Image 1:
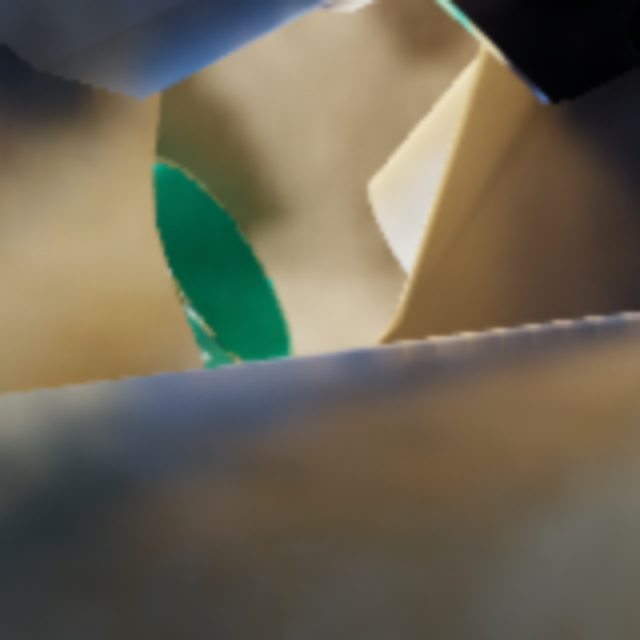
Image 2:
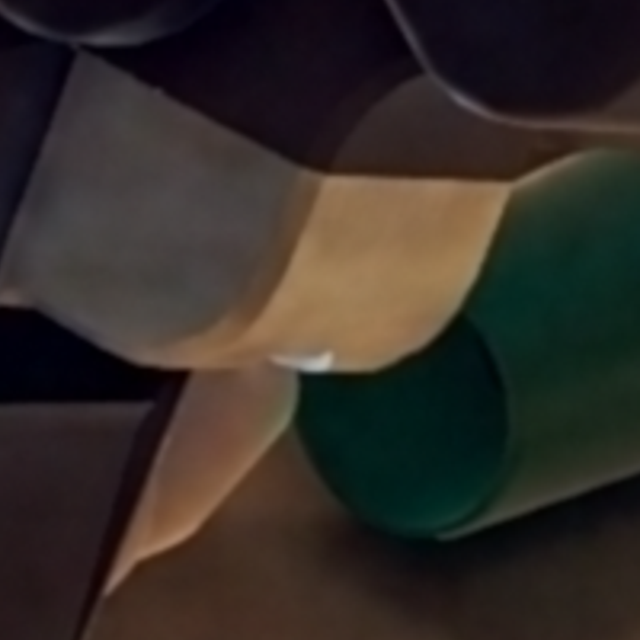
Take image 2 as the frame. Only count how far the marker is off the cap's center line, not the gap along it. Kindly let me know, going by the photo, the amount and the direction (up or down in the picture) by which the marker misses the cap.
Up, 4.9 mm
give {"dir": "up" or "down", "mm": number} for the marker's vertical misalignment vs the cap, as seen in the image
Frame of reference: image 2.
{"dir": "up", "mm": 4.9}
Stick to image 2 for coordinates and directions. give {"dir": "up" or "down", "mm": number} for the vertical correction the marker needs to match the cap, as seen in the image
{"dir": "down", "mm": 4.9}
